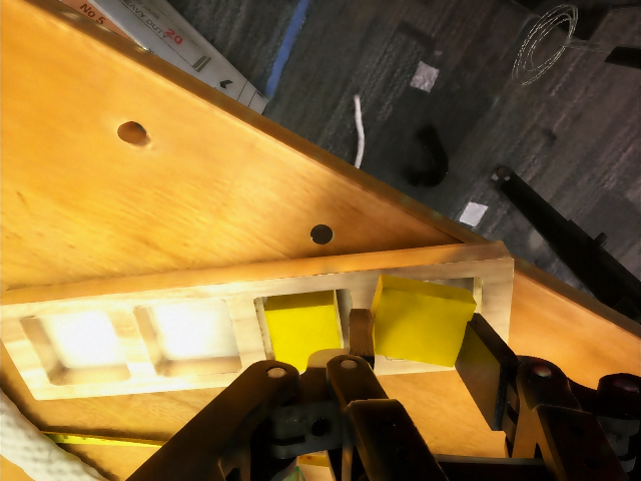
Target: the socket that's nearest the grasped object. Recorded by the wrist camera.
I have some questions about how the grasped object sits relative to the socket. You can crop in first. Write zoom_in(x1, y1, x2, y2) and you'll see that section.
zoom_in(250, 170, 520, 440)
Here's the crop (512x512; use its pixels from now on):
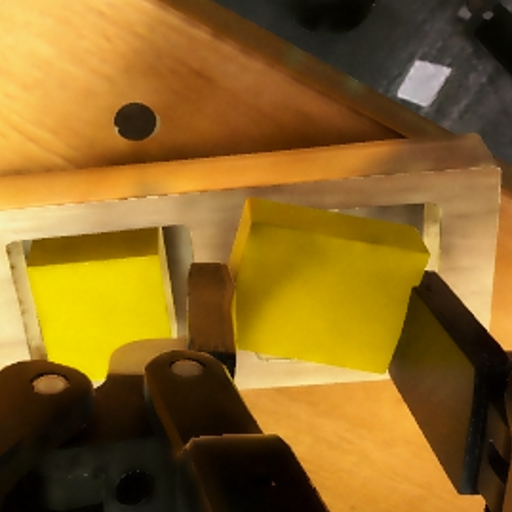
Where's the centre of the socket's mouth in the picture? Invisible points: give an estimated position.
[343, 285]
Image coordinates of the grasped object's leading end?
[312, 271]
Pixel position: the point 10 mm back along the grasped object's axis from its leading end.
[320, 300]
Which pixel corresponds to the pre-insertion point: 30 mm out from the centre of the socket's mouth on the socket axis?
[371, 384]
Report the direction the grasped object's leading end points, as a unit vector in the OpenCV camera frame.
[0.03, -0.36, 0.93]
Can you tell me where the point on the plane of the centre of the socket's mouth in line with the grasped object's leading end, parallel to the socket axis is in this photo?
[300, 223]
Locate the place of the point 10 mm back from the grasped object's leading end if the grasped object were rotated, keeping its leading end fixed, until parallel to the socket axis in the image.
[320, 304]
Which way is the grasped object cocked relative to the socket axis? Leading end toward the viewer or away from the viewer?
away
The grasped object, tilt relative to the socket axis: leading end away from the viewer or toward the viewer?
away
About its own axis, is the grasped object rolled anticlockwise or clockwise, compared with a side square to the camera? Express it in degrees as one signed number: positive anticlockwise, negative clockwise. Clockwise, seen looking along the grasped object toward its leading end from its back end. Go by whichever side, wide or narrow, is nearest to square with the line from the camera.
-29
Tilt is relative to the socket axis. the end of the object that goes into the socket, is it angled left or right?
left
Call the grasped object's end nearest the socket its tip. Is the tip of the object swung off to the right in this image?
No.
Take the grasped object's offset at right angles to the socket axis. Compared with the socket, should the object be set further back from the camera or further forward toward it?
Further back
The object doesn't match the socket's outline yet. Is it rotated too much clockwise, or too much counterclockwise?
It's rotated too much clockwise.
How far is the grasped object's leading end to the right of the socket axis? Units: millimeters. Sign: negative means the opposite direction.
-5.1
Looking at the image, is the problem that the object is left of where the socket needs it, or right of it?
It's left of it.
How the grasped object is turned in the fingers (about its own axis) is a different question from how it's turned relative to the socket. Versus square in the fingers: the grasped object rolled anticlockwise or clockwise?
clockwise
